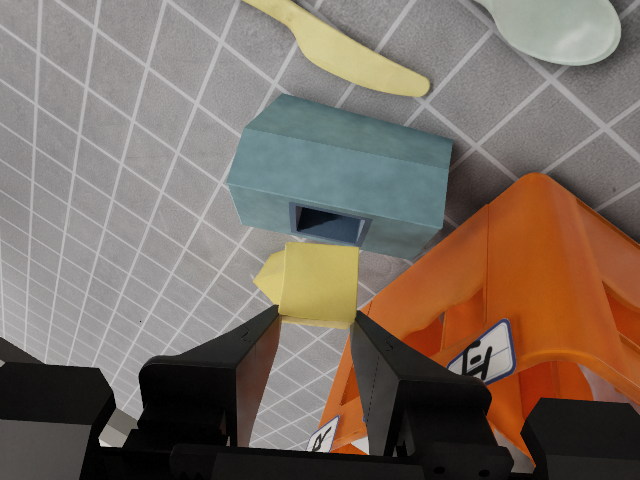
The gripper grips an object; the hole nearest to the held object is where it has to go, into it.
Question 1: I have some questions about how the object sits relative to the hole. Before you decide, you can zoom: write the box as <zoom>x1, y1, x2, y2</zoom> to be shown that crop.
<zoom>240, 120, 440, 320</zoom>
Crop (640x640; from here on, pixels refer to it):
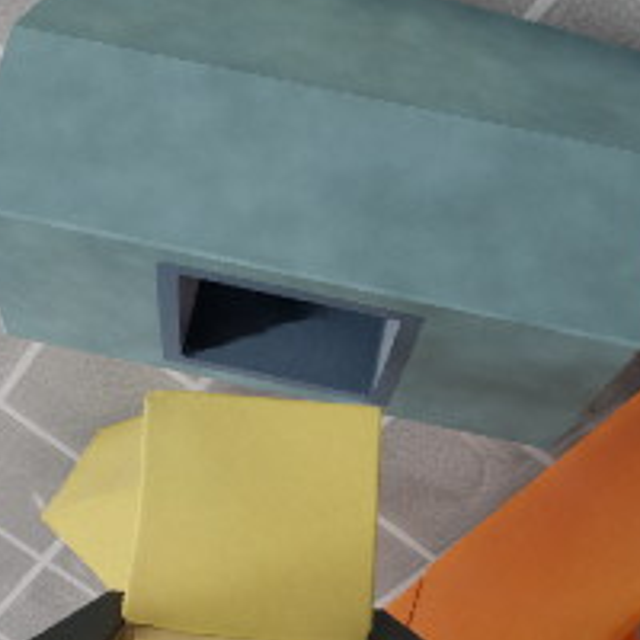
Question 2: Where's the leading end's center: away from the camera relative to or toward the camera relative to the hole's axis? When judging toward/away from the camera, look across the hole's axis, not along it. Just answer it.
Toward
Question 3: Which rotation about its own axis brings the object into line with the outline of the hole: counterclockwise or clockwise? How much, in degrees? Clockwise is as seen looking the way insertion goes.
Counterclockwise, 1.6°
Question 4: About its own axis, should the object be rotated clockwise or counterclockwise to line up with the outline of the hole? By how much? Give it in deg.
Counterclockwise, 1.6°
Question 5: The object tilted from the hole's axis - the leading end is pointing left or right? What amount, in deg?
Left, 8.4°
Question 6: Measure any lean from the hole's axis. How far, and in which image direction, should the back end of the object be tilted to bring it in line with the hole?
8.4° to the left
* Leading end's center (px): (256, 431)
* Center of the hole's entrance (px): (282, 339)
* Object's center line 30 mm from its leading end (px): (245, 620)
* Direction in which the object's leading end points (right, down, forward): [0.06, -0.94, 0.35]
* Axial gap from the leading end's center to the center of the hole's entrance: 20 mm
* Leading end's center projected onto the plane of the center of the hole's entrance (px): (281, 317)
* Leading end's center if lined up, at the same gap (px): (258, 450)
